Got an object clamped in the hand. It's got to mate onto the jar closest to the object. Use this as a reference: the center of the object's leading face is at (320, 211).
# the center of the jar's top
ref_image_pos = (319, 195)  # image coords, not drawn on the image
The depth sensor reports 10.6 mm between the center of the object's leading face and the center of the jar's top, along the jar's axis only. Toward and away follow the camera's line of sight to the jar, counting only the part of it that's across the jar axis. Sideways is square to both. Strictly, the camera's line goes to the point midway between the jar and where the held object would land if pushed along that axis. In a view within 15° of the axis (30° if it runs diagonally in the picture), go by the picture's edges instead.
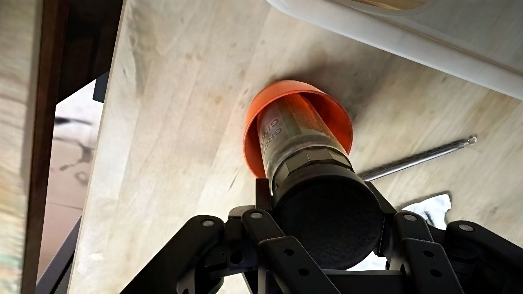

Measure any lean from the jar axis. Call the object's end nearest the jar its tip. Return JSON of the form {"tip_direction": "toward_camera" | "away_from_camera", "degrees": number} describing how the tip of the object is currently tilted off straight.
{"tip_direction": "away_from_camera", "degrees": 11}
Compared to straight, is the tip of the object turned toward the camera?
No
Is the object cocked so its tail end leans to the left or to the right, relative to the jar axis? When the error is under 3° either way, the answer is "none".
none
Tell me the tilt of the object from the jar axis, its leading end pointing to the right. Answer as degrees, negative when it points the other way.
+1
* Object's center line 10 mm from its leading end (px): (324, 222)
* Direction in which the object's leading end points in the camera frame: [-0.02, -0.29, 0.96]
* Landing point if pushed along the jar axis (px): (314, 198)
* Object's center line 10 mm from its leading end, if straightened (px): (326, 225)
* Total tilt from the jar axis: 11°
